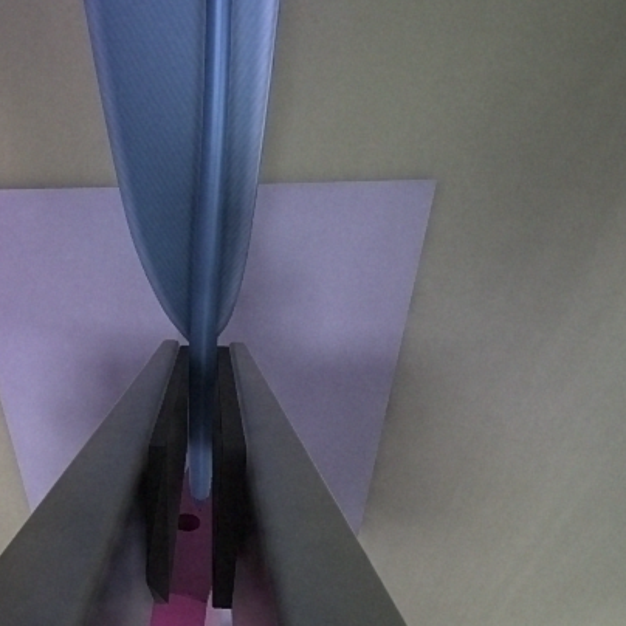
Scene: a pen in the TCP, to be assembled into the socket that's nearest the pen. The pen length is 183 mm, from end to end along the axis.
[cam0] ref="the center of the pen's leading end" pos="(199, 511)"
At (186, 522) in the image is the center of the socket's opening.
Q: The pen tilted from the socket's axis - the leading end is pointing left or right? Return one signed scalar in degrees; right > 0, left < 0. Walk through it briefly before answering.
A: Leading end at (199, 511)
50 mm back along its center line: (199, 378)
If it were straight, that would be at (212, 363)
The difference has a component of 11.9 px left
At about 3.89 px/mm, that's 11.9 / 3.89 = 3.1 mm
Its tail end leans asin(3.1 / 50) = 4° that way, so its leading end points right
=> 4
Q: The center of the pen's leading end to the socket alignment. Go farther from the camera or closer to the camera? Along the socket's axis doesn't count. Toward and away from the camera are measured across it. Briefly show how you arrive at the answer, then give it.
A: Leading end at (199, 511), socket at (186, 522)
Gap along the axis ≈ 2.6 mm
Pushed straight in, it lands at (199, 517)
Its miss has a component of 5.6 px farther from the camera
Scale that way ≈ 2.01 px/mm
Offset = 5.6 / 2.01 = 2.8 mm
=> closer
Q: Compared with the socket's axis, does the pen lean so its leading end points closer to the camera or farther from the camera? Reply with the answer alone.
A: farther
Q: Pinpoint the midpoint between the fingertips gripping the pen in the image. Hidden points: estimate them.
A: (202, 398)
